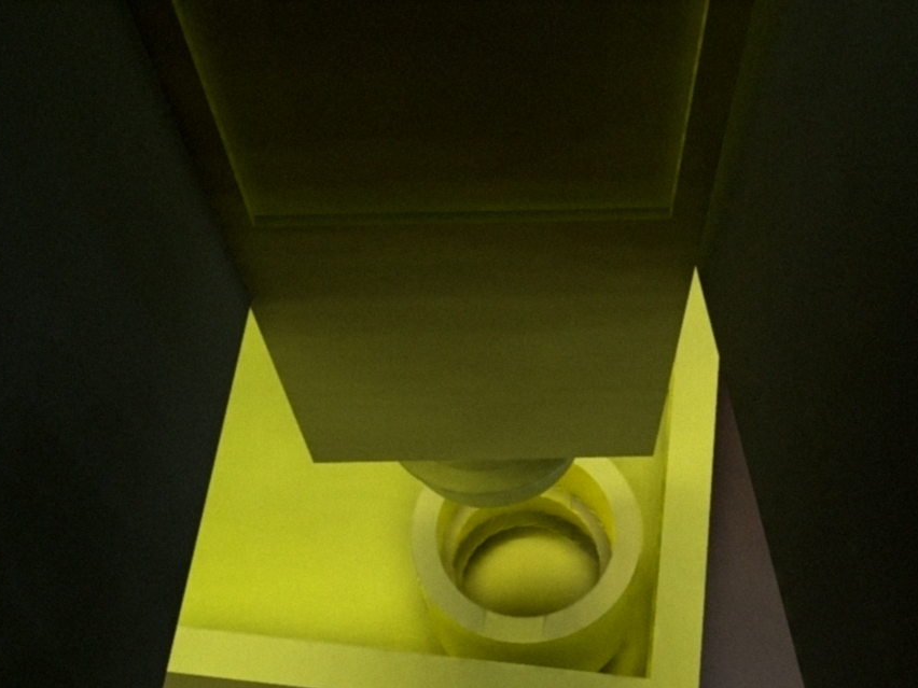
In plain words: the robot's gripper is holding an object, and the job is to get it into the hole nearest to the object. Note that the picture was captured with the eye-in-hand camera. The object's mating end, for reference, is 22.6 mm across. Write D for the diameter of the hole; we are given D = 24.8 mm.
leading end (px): (492, 424)
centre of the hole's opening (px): (525, 531)
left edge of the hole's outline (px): (435, 542)
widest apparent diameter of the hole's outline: 180 px
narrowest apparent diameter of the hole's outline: 166 px
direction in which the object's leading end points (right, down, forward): [0.01, 0.43, 0.90]
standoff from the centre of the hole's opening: 37.1 mm
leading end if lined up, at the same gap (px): (512, 403)
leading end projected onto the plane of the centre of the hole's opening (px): (508, 549)
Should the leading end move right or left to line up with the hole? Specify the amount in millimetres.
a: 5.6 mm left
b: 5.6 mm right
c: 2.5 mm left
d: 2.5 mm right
d
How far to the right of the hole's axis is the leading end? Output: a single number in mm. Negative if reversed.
-2.5
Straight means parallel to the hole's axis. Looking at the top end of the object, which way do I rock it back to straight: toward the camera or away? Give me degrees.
Away from the camera, 3°
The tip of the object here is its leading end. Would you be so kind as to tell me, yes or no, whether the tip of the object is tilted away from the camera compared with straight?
Yes
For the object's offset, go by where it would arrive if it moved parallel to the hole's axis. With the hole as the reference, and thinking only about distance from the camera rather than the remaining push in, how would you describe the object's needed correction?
Further from the camera
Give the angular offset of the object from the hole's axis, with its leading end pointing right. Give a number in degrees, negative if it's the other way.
-2
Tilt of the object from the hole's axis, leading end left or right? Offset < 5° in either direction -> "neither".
neither
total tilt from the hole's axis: 3°
